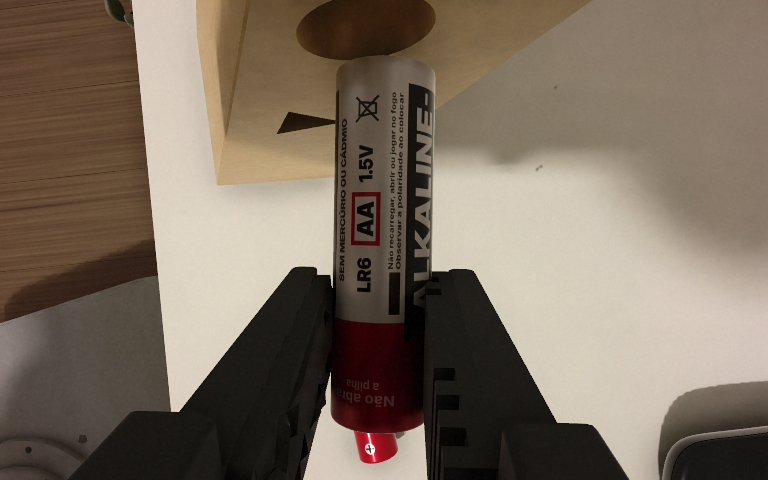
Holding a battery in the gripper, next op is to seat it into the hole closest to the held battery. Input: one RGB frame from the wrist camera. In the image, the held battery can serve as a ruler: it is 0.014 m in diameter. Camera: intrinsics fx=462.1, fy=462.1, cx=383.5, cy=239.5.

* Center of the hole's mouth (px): [366, 30]
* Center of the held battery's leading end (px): [385, 71]
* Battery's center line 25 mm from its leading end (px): [382, 247]
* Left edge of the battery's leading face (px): [336, 71]
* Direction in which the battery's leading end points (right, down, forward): [0.02, -1.00, -0.01]
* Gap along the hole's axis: 3 mm
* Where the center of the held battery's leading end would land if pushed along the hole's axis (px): [382, 48]
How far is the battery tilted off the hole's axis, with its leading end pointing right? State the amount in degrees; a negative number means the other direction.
9
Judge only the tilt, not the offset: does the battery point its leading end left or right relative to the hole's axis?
Right
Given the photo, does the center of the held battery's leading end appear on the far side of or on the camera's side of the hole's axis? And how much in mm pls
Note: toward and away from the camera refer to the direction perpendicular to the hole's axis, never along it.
6 mm to the far side
